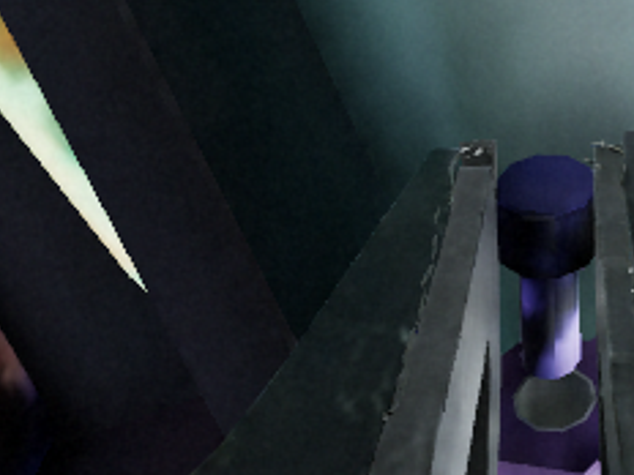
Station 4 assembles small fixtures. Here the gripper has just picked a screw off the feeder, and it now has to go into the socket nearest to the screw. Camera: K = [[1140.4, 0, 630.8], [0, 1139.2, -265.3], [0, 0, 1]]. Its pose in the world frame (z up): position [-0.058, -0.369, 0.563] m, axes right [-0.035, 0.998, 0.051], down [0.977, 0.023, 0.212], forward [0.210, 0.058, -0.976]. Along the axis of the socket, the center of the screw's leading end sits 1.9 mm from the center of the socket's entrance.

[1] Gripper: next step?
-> Move the screw 1.9 mm toward the viewer. Then slide it straight in.
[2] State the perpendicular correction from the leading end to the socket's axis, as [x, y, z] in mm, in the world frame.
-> [0.0, 0.4, 1.9]
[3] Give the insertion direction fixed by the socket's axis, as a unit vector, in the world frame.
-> [1.00, 0.04, 0.00]
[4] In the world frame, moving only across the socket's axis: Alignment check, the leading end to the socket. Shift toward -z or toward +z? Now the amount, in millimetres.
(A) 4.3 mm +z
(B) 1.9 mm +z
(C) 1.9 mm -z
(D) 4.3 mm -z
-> B
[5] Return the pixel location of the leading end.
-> (550, 361)
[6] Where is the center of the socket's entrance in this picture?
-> (555, 398)
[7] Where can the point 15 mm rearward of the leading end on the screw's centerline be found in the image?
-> (546, 204)
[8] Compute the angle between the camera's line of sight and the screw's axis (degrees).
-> 49°
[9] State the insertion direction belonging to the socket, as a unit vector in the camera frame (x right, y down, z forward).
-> [0.00, 0.98, 0.21]
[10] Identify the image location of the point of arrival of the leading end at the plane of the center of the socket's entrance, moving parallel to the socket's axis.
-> (551, 380)
